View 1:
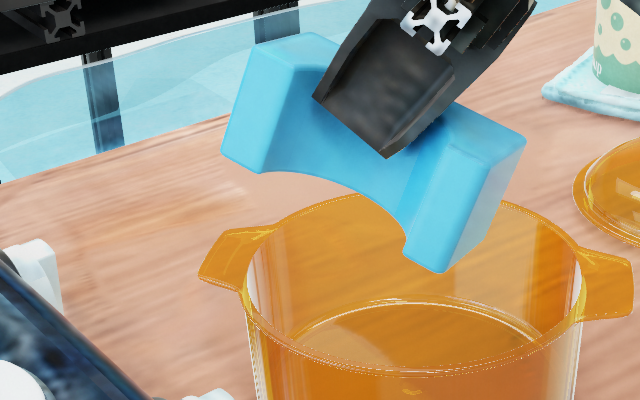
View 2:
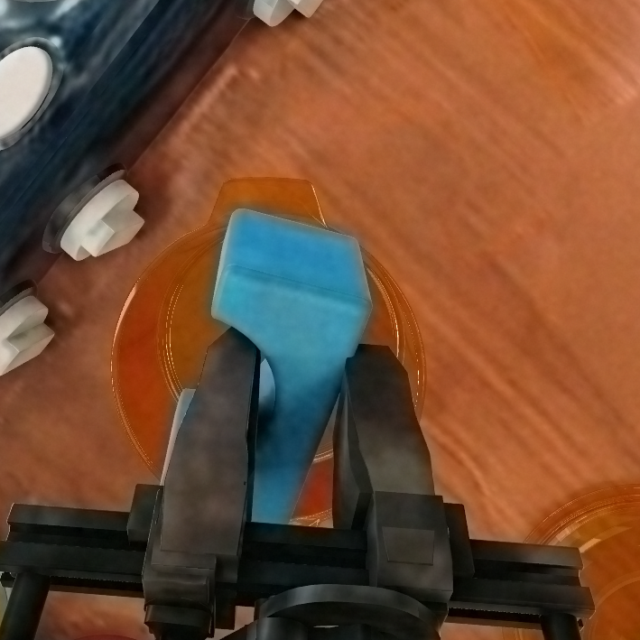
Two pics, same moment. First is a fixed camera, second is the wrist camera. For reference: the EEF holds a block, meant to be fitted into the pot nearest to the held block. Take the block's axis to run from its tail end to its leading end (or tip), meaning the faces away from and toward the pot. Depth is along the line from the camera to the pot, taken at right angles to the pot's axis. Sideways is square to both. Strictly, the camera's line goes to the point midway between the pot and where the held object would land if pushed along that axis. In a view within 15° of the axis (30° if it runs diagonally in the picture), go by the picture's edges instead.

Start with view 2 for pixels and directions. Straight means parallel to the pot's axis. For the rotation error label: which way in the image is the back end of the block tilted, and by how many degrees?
Right, 14°

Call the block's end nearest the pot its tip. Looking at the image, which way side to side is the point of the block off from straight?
Left

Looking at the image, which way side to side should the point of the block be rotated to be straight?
Right

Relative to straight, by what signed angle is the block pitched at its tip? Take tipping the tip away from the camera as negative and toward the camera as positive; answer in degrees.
+16°

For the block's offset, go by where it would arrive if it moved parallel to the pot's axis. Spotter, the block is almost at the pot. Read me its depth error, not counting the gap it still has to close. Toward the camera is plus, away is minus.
+14.4 mm
